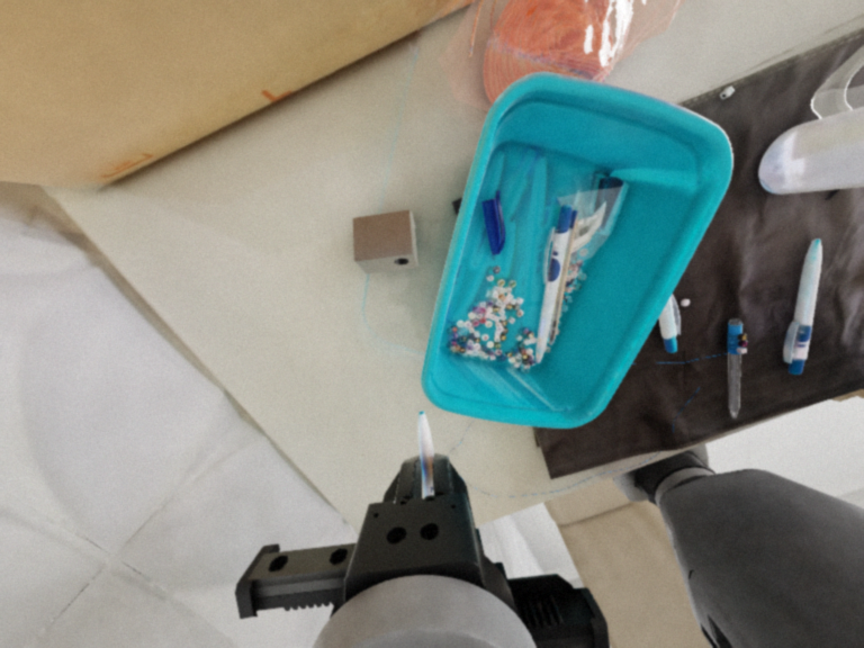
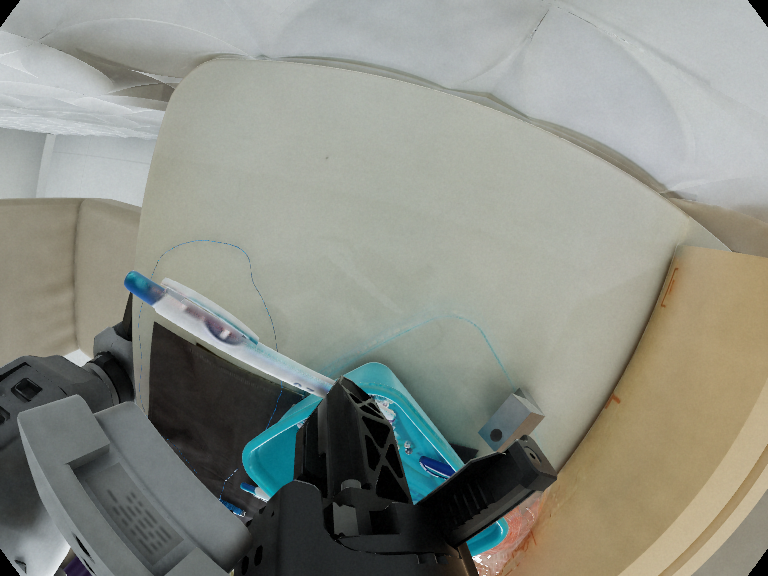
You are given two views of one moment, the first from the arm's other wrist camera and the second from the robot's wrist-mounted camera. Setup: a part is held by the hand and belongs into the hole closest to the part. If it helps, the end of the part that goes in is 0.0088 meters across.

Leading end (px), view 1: (421, 411)
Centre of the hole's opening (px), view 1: (401, 261)
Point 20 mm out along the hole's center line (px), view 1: (403, 289)
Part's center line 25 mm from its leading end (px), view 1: (425, 449)
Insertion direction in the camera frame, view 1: [-0.09, -0.98, 0.20]
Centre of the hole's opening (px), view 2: (496, 435)
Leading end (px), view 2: (394, 416)
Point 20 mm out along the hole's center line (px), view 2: (483, 433)
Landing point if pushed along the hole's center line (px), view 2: (486, 433)
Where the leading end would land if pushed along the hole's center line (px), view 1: (410, 265)
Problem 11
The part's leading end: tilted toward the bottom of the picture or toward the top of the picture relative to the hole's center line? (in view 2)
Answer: Down
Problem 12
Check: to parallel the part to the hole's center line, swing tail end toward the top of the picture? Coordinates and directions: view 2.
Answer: No
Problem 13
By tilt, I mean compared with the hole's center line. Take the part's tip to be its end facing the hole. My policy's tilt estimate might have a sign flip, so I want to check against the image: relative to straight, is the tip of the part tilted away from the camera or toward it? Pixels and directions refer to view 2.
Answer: The tip is tilted toward the camera.
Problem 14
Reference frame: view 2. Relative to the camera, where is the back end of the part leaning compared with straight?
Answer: Away from the camera
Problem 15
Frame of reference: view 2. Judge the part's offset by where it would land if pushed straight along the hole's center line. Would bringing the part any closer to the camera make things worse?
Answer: No
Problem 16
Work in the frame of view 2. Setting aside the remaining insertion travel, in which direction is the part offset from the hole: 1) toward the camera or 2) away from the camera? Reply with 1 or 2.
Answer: 2
